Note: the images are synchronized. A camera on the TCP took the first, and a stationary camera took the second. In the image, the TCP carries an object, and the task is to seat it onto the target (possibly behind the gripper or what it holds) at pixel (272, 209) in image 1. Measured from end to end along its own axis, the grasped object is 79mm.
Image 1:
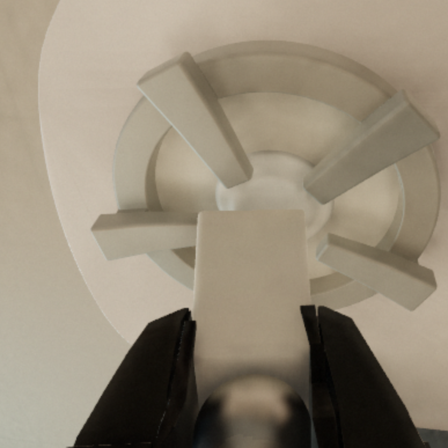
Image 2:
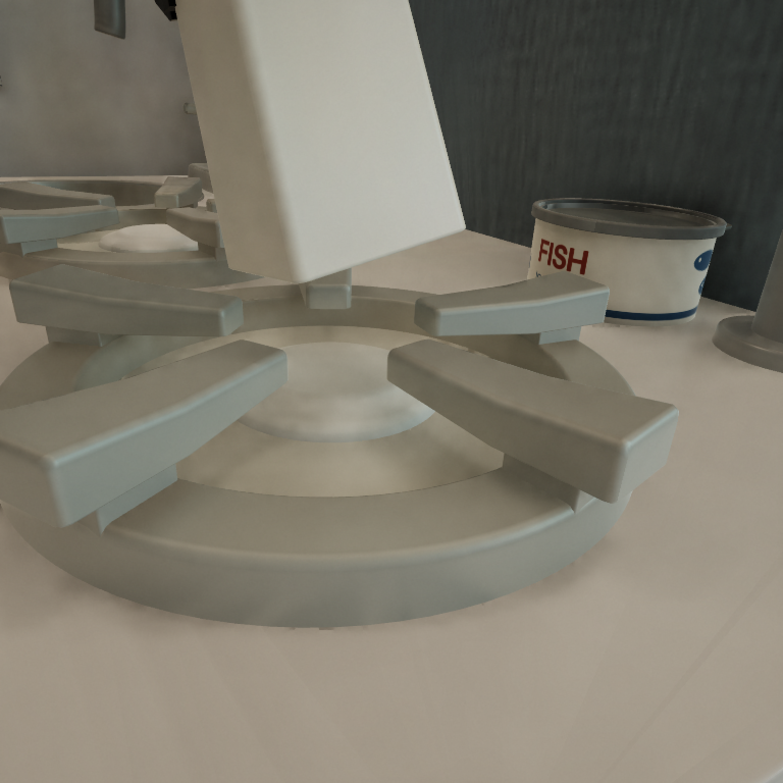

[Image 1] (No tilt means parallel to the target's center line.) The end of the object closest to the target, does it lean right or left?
It leans left.

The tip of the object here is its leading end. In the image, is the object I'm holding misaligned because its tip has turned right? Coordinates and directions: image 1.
No

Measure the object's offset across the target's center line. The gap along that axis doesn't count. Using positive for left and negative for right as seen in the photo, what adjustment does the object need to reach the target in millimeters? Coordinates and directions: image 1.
-4.2 mm

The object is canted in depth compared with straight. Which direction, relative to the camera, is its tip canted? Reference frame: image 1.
Away from the camera

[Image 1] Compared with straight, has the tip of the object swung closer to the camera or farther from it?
farther

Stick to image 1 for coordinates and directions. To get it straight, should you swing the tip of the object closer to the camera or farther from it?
closer
